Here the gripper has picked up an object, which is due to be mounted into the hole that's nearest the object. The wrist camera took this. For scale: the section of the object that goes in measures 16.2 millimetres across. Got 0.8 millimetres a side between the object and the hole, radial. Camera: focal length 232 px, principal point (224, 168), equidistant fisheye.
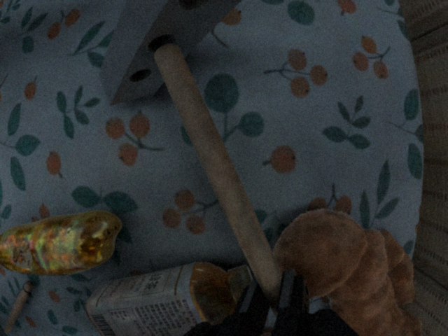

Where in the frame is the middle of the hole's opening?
(161, 43)
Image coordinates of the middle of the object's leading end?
(164, 47)
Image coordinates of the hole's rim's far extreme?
(164, 49)
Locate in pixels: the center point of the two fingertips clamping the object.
(276, 289)
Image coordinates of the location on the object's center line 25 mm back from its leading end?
(179, 81)
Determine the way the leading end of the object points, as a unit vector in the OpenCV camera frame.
[-0.42, -0.91, -0.07]
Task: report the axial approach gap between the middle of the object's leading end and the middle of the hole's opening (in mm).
1 mm
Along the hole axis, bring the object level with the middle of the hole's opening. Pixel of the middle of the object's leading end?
(163, 46)
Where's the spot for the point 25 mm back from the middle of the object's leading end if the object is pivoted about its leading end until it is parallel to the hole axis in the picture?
(179, 81)
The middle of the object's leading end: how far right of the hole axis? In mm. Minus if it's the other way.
0
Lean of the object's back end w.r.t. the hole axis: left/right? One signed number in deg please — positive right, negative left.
1
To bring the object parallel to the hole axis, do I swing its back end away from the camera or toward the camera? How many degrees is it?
away, 1 degree
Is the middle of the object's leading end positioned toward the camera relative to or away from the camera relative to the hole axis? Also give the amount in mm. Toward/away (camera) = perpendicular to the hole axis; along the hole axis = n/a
away, 5 mm
